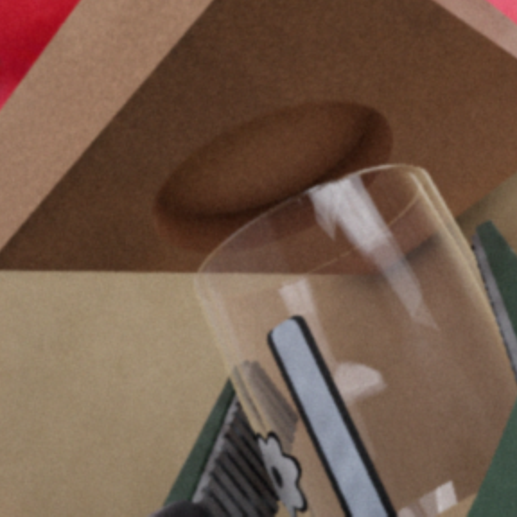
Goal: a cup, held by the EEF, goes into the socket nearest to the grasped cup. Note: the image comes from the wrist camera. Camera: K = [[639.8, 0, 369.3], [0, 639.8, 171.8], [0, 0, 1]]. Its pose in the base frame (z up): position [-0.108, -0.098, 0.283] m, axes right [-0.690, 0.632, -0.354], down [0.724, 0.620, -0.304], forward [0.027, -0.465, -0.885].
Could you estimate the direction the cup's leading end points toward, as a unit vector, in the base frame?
[-0.28, -0.95, 0.11]
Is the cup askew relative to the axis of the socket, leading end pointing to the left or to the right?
left
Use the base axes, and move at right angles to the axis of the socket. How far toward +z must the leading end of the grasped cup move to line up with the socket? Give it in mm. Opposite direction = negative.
-7
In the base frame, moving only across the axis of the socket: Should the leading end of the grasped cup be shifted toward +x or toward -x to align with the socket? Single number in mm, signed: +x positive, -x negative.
6
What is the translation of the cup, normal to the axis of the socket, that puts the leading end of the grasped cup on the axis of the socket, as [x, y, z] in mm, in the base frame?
[5.8, -1.7, -7.2]
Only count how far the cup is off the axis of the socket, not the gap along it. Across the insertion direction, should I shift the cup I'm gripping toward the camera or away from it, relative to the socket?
I should shift it away from the camera.
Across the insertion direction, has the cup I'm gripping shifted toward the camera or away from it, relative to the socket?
It has shifted toward the camera.
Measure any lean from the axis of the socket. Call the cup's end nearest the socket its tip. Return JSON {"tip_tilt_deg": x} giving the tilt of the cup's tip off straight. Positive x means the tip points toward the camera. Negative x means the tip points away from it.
{"tip_tilt_deg": 6}
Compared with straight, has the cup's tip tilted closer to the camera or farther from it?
Closer to the camera.
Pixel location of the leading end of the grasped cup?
(315, 235)
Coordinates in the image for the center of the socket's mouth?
(279, 185)
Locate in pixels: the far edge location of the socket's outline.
(301, 231)
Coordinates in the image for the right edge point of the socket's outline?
(393, 135)
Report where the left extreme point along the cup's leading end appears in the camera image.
(197, 293)
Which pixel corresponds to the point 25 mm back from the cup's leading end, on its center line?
(357, 318)
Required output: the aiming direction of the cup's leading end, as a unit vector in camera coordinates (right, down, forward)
[-0.45, -0.82, 0.34]
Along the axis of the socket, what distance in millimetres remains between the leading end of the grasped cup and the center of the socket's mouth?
23 mm
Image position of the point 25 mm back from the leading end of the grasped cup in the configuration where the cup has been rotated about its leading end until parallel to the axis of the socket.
(353, 318)
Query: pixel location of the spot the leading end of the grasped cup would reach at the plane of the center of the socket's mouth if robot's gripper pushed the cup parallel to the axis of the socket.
(285, 167)
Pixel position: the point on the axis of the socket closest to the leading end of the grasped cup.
(309, 251)
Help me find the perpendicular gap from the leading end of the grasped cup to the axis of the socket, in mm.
9
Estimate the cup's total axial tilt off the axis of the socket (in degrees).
6
